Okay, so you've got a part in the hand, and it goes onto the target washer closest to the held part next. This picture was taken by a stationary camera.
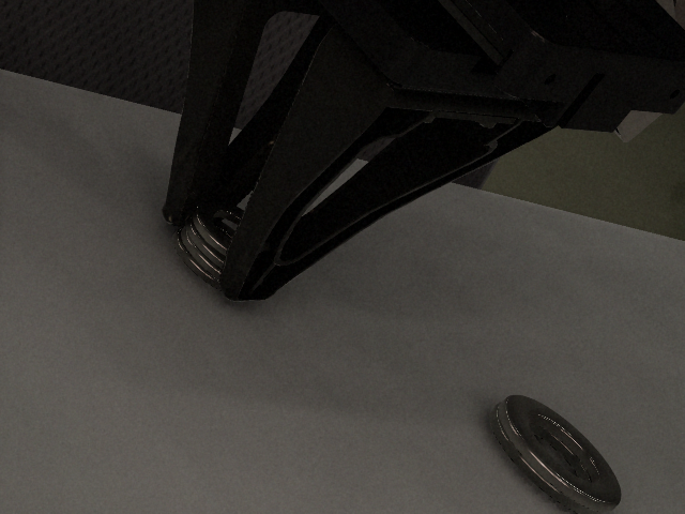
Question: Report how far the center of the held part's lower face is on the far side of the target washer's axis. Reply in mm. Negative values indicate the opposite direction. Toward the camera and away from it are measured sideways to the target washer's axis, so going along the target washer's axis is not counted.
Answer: 0

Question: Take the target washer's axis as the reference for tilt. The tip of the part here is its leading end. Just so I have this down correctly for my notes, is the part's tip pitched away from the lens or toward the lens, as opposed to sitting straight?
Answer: Away

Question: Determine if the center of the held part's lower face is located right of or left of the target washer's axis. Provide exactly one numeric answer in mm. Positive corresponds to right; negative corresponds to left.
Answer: 0

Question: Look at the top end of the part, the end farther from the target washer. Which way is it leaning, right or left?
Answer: Left

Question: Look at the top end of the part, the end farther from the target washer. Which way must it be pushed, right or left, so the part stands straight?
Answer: Right
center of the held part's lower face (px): (231, 235)
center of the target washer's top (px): (227, 242)
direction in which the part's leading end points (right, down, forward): [-0.54, 0.72, 0.44]
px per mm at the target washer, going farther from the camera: 1.6
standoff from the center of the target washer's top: 2 mm
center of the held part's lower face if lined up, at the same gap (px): (232, 235)
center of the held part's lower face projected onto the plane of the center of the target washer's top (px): (225, 242)
